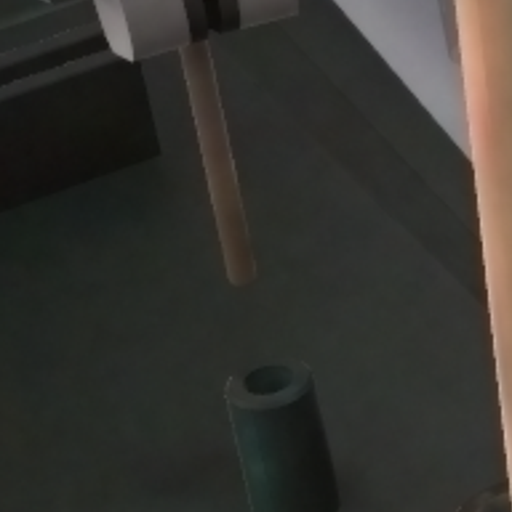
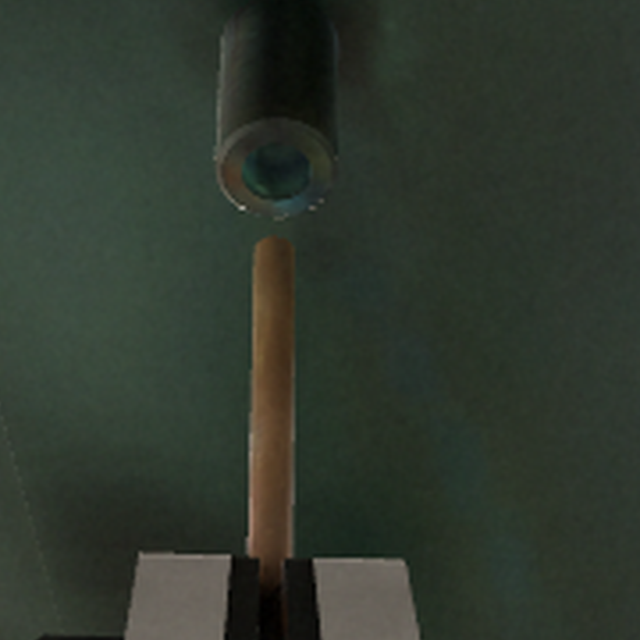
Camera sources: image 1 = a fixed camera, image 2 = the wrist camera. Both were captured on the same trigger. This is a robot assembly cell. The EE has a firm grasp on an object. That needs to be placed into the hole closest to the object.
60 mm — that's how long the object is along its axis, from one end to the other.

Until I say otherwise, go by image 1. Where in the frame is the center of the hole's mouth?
(268, 380)

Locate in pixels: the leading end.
(243, 279)

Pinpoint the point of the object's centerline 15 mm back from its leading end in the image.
(213, 137)

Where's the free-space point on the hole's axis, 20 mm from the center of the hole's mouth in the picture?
(226, 191)

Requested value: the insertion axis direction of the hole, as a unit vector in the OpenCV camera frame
[0.16, 0.84, 0.52]

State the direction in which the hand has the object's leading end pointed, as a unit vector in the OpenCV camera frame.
[0.15, 0.84, 0.53]

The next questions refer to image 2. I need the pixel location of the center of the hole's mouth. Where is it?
(276, 172)

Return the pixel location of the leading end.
(274, 249)

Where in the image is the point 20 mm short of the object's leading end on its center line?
(271, 474)

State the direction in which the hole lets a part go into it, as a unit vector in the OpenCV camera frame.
[0.04, -0.76, 0.65]

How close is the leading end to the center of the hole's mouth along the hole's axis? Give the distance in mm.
9.8 mm

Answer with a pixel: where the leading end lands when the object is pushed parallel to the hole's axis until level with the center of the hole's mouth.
(277, 151)

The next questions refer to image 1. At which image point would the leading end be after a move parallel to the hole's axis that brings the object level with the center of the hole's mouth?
(263, 370)

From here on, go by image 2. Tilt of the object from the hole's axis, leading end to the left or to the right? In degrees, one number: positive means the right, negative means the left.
0

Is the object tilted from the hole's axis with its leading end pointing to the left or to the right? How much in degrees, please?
0°

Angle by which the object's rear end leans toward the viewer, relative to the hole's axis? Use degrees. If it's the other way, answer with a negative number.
-1

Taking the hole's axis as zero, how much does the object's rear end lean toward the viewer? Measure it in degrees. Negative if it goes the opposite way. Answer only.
-1

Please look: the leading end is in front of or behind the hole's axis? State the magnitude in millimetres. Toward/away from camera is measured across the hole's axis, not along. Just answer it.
1.6 mm in front

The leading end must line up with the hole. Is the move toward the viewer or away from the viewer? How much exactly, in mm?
1.6 mm away

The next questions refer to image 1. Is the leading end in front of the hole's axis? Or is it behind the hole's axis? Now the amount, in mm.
1.6 mm behind

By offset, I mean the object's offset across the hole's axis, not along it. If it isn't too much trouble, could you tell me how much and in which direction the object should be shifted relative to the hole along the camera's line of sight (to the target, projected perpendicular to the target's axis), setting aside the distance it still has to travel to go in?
1.6 mm toward the camera
